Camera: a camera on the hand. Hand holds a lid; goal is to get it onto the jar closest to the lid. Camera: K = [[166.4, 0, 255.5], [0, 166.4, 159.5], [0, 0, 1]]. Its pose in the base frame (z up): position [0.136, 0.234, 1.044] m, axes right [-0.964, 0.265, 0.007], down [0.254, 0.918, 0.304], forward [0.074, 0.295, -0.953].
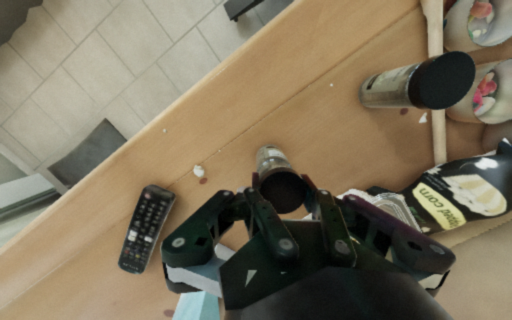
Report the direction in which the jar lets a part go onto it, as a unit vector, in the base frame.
[0.00, 0.00, -1.00]
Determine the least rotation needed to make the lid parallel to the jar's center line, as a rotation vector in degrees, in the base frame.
[0, 0, 0]
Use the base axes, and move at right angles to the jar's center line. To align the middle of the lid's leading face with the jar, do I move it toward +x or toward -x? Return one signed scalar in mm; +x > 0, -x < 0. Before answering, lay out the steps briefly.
Move to the right ≈ -2.4 mm, along [-1.00, -0.04, 0.00]
Move further from the camera ≈ -5.8 mm, along [-0.04, 1.00, 0.00]
x: -2.4 × -1.0 + -5.8 × -0.04 = 2.6 mm
So: 2.6
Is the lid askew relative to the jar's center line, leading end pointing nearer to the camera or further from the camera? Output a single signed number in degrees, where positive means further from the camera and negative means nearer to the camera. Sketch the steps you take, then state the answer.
Leading end at [280, 188]
10 mm back along its center line: [282, 193]
If it were straight, that would be at [282, 193]
The difference has a component of 0.0 px further from the camera
At about 1.0 px/mm, that's 0.0 / 1.0 = 0.0 mm
Its rear end leans asin(0.0 / 10) = 0° that way
So: 0
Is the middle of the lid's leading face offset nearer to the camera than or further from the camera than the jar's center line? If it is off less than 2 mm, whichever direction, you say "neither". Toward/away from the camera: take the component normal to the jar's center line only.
Further
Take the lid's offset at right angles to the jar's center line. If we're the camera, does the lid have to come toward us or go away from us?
toward us
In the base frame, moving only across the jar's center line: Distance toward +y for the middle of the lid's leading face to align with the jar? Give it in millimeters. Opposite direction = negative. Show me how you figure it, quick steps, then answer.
Move to the right ≈ -2.4 mm, along [-1.00, -0.04, 0.00]
Move further from the camera ≈ -5.8 mm, along [-0.04, 1.00, 0.00]
y: -2.4 × -0.04 + -5.8 × 1.0 = -5.7 mm
So: -5.7
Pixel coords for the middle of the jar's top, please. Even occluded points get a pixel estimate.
[276, 182]
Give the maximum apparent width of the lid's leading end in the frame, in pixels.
46 px
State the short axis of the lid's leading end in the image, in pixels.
41 px
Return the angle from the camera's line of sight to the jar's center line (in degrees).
26 degrees
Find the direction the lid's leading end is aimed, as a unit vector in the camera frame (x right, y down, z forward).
[-0.01, -0.31, 0.95]
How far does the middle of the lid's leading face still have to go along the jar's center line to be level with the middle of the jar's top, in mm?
3.2 mm
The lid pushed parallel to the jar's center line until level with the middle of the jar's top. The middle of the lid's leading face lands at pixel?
[280, 186]
